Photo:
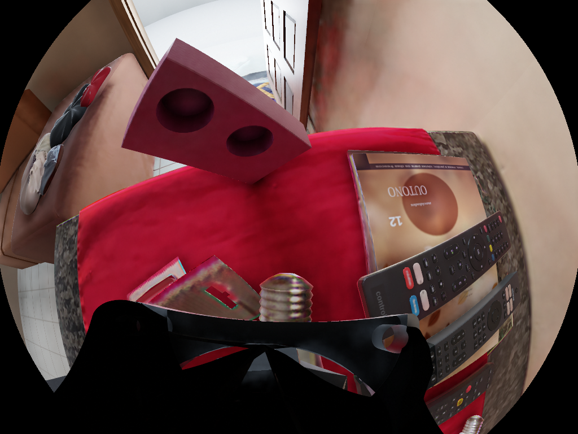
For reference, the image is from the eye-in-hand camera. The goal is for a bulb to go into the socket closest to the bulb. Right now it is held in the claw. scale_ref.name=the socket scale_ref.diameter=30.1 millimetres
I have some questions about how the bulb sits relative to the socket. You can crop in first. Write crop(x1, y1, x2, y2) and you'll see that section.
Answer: crop(130, 30, 450, 350)
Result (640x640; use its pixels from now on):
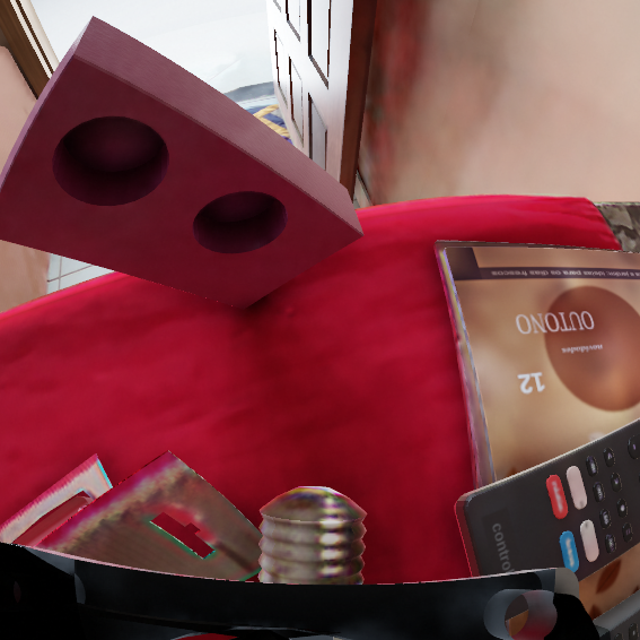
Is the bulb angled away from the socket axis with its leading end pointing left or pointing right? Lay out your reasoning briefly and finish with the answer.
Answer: Leading end at (313,487)
20 mm back along its center line: (311,565)
If it were straight, that would be at (332,565)
The difference has a component of 20.7 px left
At about 4.08 px/mm, that's 20.7 / 4.08 = 5.1 mm
Its rear end leans asin(5.1 / 20) = 15° that way, so its leading end points right
Answer: right
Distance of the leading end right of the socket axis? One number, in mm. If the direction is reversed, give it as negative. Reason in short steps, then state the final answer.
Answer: Leading end at (313,487), socket at (240,225)
Gap along the axis ≈ 80.8 mm
Pushed straight in, it lands at (255,222)
Its miss has a component of 15.7 px right
Scale that way ≈ 3.2 px/mm
Offset = 15.7 / 3.2 = 4.9 mm
Answer: 4.9
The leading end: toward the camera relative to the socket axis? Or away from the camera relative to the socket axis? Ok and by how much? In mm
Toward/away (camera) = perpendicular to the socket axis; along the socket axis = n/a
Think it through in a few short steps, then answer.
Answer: Leading end at (313,487), socket at (240,225)
Gap along the axis ≈ 80.8 mm
Pushed straight in, it lands at (255,222)
Its miss has a component of 0.2 px away from the camera
Scale that way ≈ 1.99 px/mm
Offset = 0.2 / 1.99 = 0.1 mm
Answer: away, 0.1 mm
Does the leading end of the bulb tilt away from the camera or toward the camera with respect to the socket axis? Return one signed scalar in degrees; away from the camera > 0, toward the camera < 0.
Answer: -7
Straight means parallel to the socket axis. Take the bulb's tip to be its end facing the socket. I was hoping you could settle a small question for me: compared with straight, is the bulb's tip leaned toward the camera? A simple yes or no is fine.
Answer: Yes
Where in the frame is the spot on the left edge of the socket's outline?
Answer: (193,235)
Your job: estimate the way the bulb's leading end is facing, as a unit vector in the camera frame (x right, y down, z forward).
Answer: [0.03, -0.98, 0.18]
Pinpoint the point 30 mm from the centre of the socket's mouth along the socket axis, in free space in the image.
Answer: (255,307)
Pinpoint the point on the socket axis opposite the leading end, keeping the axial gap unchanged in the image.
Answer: (294,492)
